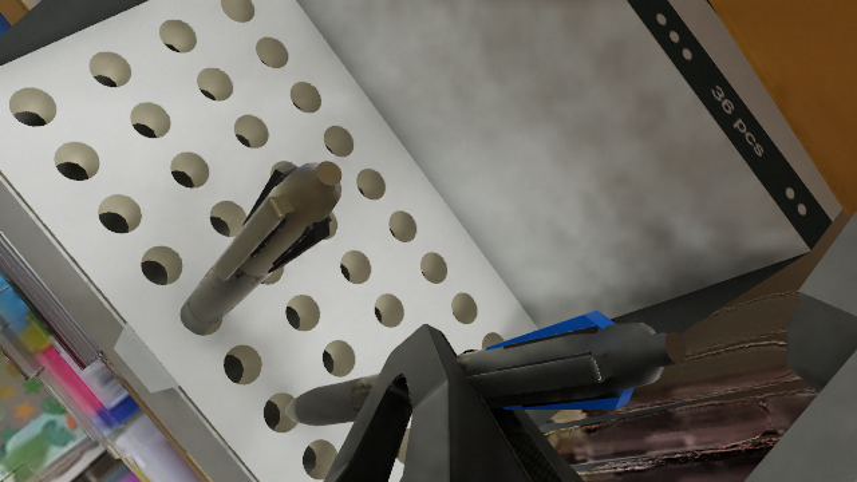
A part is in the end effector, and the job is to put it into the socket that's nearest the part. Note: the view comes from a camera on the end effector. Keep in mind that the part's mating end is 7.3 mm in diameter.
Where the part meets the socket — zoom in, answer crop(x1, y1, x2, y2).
crop(240, 342, 380, 482)
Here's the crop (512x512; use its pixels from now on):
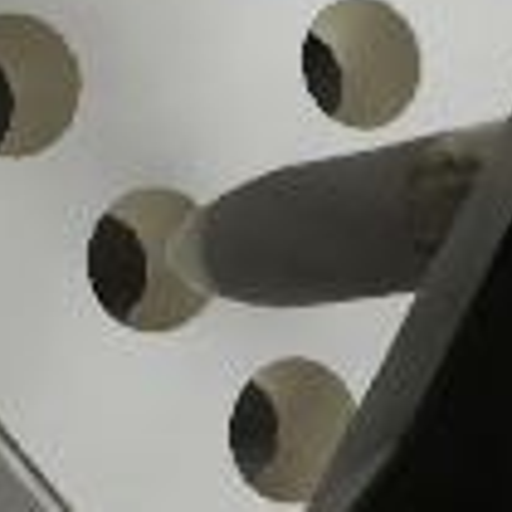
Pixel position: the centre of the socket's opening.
[155, 259]
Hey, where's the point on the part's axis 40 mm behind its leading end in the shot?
[406, 217]
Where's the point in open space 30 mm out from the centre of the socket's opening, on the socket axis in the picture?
[308, 229]
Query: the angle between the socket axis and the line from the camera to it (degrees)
22°
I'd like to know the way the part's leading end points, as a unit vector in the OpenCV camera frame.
[-0.56, 0.25, 0.79]
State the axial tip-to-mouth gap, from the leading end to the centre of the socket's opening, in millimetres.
0.2 mm
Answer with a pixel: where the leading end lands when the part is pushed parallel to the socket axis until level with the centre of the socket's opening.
[178, 255]
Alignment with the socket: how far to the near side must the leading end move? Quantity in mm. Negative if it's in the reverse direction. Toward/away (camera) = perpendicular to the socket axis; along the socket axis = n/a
2.0
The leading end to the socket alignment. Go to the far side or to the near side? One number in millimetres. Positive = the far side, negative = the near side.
-2.0
